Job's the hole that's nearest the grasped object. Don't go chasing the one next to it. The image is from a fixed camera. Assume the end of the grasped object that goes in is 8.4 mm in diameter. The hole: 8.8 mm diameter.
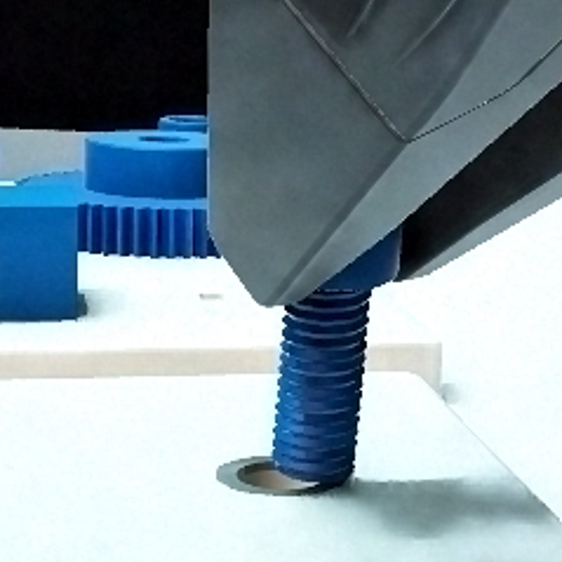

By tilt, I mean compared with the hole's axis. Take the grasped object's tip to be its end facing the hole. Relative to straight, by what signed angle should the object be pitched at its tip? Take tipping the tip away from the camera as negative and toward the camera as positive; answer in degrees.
+7°
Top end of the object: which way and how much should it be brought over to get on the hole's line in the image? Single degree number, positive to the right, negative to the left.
-2°
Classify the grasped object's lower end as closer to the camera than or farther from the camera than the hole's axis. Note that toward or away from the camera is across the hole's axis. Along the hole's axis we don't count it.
Closer
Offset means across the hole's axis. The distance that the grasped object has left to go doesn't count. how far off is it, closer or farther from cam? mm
closer, 2 mm
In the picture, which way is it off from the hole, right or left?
right
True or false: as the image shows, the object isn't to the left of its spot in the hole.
True
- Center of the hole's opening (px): [280, 475]
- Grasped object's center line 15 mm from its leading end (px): [323, 321]
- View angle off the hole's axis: 72°
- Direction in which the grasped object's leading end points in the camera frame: [-0.07, 0.96, 0.27]
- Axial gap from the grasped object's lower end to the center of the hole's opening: 0.002 m
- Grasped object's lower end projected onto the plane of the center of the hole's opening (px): [312, 483]
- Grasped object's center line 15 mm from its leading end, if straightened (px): [317, 315]
